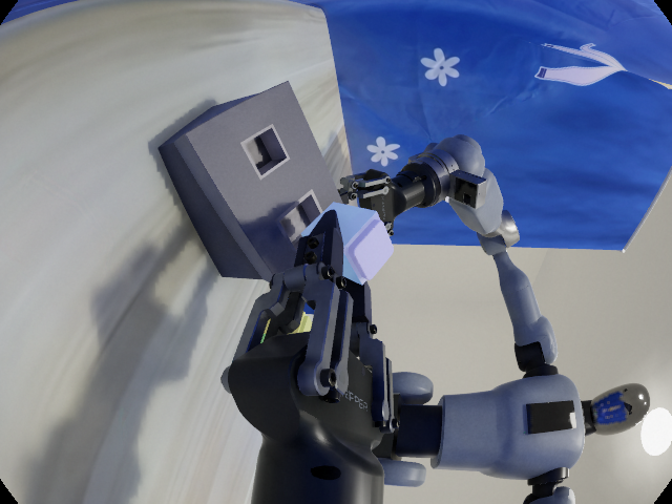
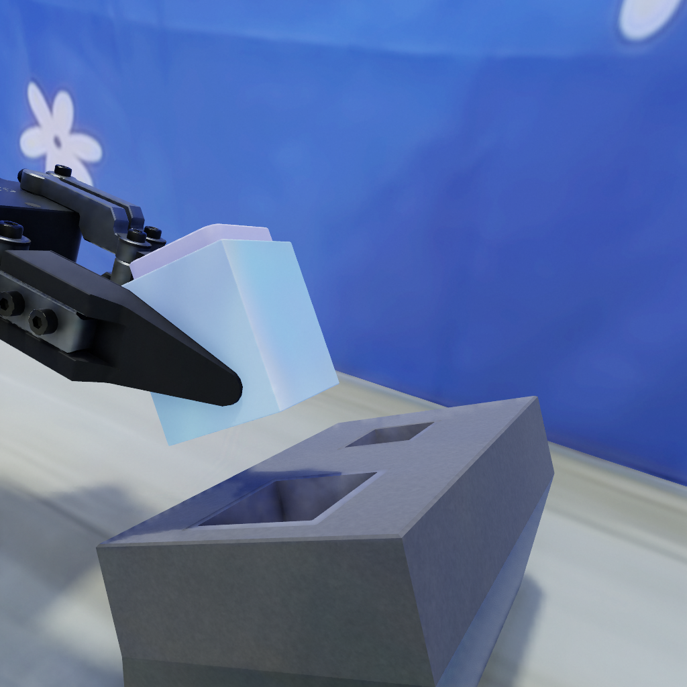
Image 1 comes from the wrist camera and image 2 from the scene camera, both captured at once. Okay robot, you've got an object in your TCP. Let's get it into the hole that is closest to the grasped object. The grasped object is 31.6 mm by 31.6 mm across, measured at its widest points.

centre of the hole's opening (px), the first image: [305, 225]
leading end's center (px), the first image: [327, 234]
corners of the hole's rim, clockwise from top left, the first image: [279, 221], [311, 194], [328, 229], [300, 257]
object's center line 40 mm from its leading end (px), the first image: [371, 249]
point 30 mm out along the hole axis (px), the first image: [334, 230]
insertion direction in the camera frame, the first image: [-0.71, -0.17, 0.69]
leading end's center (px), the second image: [258, 413]
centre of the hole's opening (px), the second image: [291, 497]
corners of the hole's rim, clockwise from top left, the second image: [196, 526], [275, 481], [378, 471], [312, 520]
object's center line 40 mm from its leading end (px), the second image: [205, 257]
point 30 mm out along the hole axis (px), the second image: [264, 380]
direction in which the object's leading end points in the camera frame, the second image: [0.32, 0.95, 0.00]
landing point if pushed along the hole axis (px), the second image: [279, 503]
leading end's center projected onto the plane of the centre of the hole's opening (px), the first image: [306, 230]

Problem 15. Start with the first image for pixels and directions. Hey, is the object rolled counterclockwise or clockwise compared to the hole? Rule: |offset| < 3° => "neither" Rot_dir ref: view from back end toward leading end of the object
counterclockwise

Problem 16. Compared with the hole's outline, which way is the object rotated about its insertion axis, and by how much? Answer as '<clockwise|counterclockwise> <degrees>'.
counterclockwise 5.3

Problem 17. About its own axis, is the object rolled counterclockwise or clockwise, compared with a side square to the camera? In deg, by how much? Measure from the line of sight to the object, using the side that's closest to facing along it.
clockwise, 32.1°

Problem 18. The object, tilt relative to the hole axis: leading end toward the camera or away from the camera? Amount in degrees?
away, 3.2°

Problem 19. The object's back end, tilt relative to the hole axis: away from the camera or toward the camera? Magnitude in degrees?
toward, 3.2°

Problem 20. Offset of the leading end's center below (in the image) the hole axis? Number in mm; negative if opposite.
+3.4

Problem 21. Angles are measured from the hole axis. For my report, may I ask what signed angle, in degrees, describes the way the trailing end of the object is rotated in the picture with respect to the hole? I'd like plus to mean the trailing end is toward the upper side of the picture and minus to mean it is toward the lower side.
-5.6°

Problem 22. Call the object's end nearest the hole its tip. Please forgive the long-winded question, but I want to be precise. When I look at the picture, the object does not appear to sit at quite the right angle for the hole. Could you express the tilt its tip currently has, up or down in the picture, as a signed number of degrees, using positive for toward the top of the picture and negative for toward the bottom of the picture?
+5.6°

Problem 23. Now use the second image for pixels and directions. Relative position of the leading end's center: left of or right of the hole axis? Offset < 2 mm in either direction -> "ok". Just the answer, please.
left
